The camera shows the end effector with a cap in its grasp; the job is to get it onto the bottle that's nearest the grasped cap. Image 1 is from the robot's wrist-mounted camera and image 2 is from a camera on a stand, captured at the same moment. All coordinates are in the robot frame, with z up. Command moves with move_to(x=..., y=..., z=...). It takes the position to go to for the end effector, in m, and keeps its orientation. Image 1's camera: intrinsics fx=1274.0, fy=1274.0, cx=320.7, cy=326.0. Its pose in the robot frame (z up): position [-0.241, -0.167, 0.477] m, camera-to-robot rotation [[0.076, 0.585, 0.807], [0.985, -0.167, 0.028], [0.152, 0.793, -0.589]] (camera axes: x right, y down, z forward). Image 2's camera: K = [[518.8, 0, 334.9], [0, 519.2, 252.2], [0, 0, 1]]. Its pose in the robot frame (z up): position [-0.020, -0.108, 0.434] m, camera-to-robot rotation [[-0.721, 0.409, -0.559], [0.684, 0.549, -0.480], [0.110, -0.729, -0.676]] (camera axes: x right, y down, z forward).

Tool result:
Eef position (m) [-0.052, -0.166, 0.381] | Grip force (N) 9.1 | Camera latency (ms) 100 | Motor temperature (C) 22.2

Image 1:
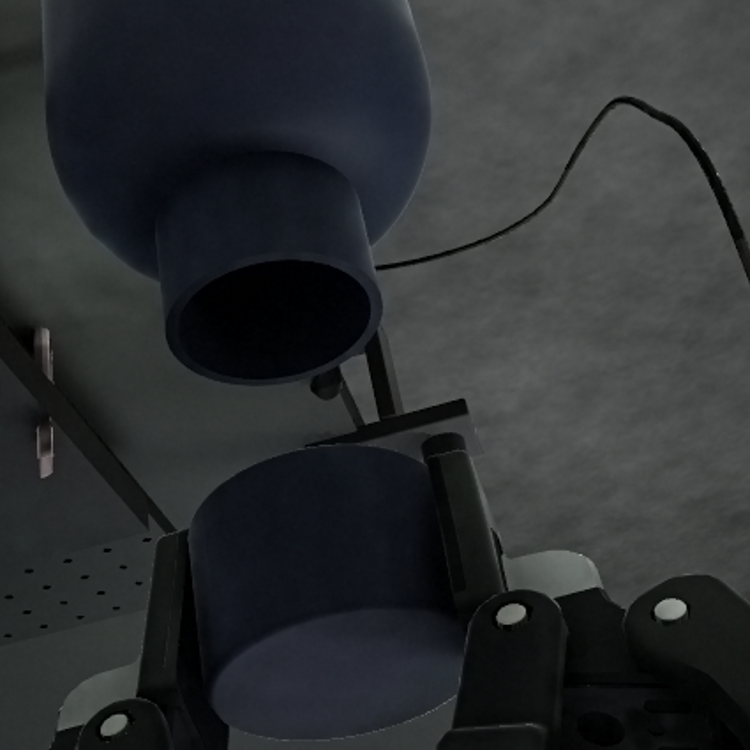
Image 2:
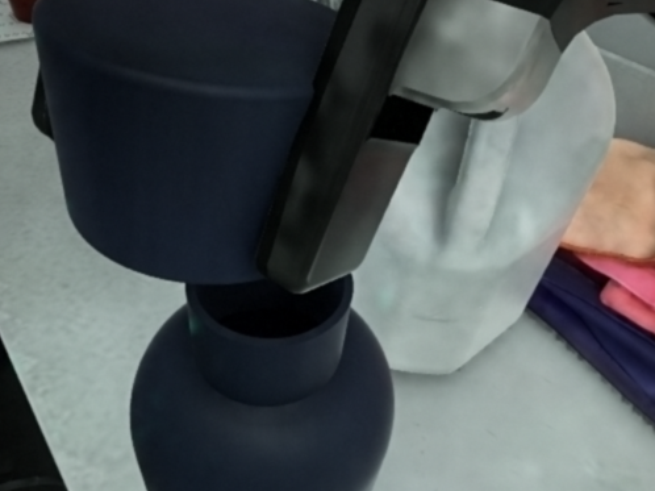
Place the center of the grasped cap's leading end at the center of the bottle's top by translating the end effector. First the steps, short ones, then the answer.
Now at [-0.052, -0.166, 0.381]
Move by [-0.014, -0.002, -0.030]
x: -0.052 - 0.014 = -0.066
y: -0.166 - 0.002 = -0.168
z: 0.381 - 0.030 = 0.351
Answer: move_to(x=-0.066, y=-0.168, z=0.351)
